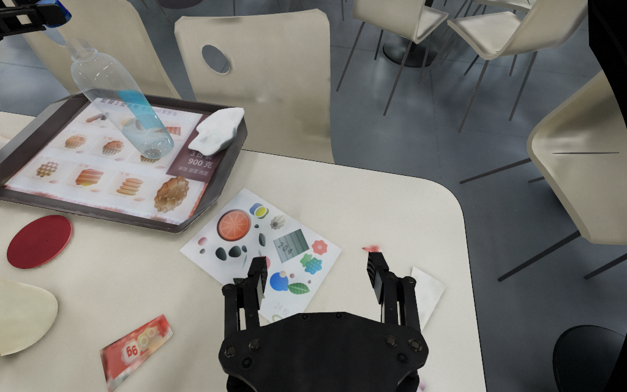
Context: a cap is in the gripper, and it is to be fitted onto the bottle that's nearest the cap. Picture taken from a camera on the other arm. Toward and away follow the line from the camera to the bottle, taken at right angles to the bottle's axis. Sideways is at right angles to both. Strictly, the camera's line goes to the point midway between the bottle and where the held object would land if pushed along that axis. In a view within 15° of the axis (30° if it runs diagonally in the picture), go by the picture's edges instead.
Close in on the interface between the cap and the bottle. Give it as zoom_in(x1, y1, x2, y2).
zoom_in(10, 0, 110, 100)
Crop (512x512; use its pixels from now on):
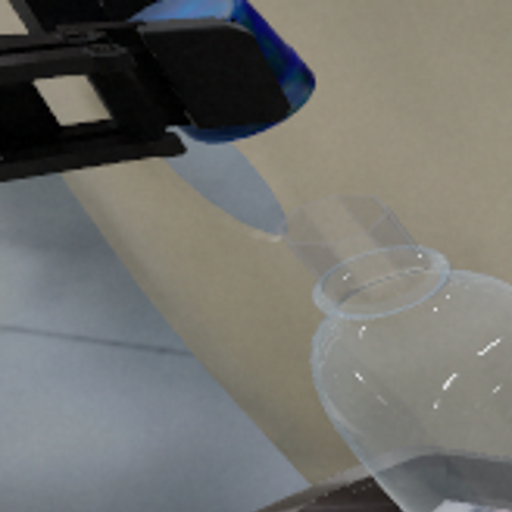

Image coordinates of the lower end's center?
(251, 104)

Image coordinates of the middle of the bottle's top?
(333, 219)

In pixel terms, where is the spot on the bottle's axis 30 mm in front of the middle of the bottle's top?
(226, 83)

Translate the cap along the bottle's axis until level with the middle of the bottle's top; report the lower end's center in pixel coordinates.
(331, 206)

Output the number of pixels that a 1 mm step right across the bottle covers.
4.5

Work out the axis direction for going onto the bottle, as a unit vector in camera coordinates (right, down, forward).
[-0.01, 0.51, 0.86]

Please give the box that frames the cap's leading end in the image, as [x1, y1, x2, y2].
[184, 65, 317, 144]

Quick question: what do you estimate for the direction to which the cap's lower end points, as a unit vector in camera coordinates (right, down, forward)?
[0.08, 0.43, 0.90]

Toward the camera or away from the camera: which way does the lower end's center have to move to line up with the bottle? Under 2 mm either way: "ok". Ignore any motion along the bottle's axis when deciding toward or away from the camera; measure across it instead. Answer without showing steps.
Toward

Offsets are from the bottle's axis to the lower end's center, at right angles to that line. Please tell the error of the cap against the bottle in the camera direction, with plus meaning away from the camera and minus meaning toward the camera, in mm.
+6.6 mm

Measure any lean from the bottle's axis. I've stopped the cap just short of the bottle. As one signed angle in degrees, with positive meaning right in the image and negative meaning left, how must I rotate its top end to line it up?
7.4°
